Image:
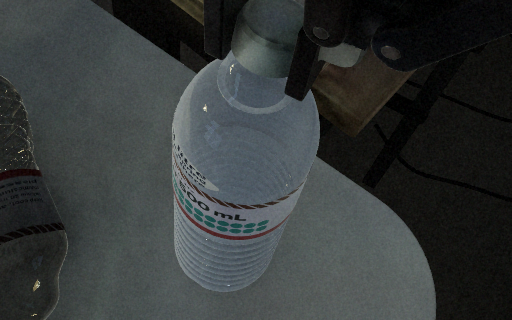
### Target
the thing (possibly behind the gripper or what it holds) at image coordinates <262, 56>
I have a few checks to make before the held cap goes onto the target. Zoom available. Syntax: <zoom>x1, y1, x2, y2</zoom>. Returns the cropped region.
<zoom>190, 0, 350, 160</zoom>
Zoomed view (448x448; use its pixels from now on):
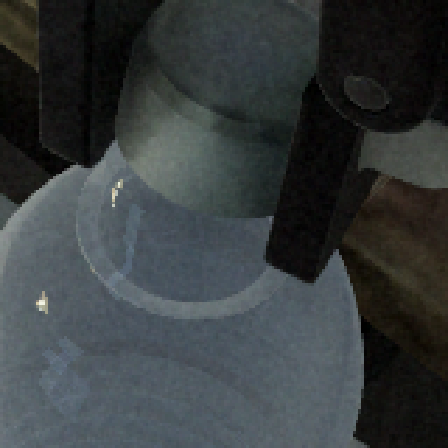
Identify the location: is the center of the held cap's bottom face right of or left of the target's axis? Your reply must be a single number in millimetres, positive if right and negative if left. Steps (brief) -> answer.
Bottom at (220,138), target at (201,158)
Gap along the axis ≈ 3.1 mm
Pushed straight on, it lands at (216,154)
Its miss has a component of 13.8 px right
Scale that way ≈ 7.94 px/mm
Offset = 13.8 / 7.94 = 1.7 mm
Answer: 1.7
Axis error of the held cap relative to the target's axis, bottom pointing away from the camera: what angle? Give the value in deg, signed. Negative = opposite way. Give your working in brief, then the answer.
If it were straight, the held cap would be seen about 41° from end-on
It's seen about 49° from end-on
Its tail end leans 49 - 41 = 8° away from the camera, so its bottom points toward the camera
Answer: -8
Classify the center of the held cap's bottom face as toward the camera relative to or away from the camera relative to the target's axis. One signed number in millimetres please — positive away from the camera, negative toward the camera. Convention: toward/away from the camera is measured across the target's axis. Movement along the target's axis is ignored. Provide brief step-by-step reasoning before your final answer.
Bottom at (220,138), target at (201,158)
Gap along the axis ≈ 3.1 mm
Pushed straight on, it lands at (216,154)
Its miss has a component of 6.8 px away from the camera
Scale that way ≈ 6.13 px/mm
Offset = 6.8 / 6.13 = 1.1 mm
Answer: 1.1
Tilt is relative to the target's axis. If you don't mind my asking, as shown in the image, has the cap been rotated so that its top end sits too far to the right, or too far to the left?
Its top end sits 5° too far to the right.
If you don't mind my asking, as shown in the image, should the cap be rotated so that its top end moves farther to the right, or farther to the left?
Its top end should move 5° farther to the left.
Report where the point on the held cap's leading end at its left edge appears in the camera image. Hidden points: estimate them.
(114,109)
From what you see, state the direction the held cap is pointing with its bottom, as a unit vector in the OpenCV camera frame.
[-0.22, 0.57, 0.79]
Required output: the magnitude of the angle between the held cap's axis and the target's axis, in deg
9°
